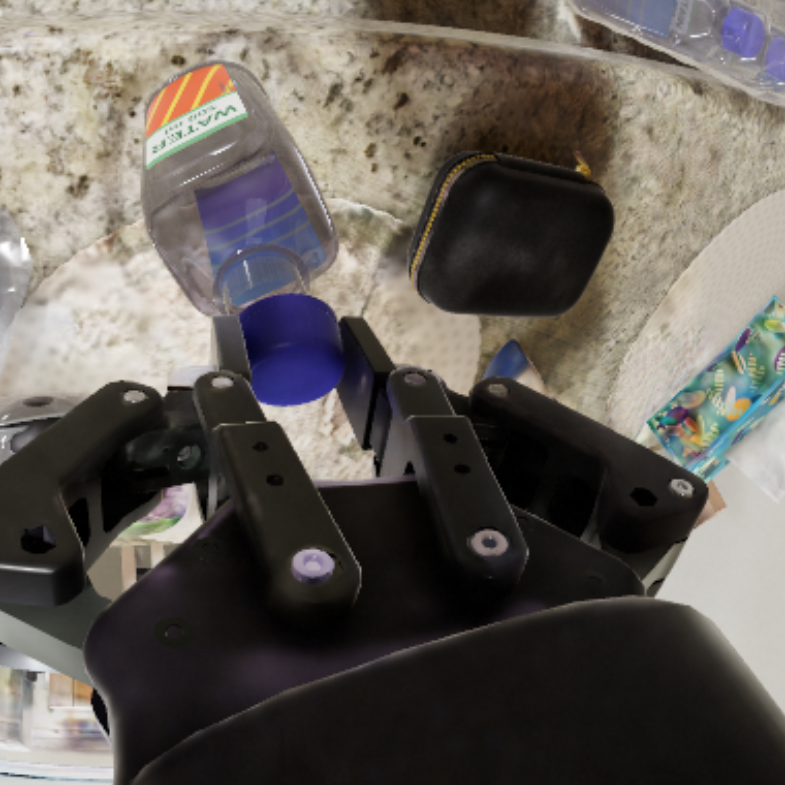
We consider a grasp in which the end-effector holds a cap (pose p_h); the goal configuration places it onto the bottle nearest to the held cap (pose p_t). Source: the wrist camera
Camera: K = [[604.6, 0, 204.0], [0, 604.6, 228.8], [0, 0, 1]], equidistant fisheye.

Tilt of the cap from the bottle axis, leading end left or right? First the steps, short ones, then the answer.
Leading end at [284, 329]
10 mm back along its center line: [288, 356]
If it were straight, that would be at [292, 353]
The difference has a component of 4.8 px left
At about 3.63 px/mm, that's 4.8 / 3.63 = 1.3 mm
Its rear end leans asin(1.3 / 10) = 7° that way, so its leading end points right
Final answer: Right
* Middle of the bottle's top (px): [270, 316]
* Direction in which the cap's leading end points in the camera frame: [-0.01, -0.63, 0.77]
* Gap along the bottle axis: 7.7 mm
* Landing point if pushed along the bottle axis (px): [279, 313]
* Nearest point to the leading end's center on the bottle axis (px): [275, 332]
